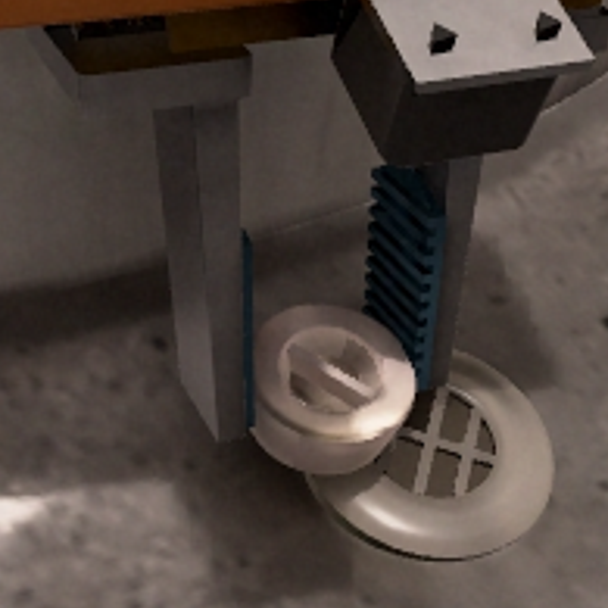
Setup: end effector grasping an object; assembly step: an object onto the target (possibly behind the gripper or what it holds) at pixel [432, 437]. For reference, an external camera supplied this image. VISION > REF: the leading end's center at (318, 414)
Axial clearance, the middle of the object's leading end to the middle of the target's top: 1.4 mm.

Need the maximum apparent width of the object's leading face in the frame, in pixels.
149

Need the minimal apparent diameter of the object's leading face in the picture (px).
119

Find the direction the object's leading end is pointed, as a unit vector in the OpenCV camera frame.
[-0.20, 0.51, 0.84]

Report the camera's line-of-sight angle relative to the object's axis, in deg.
36

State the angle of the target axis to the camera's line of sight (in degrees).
38

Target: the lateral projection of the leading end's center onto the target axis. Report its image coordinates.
(433, 434)

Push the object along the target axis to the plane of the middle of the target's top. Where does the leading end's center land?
(317, 417)
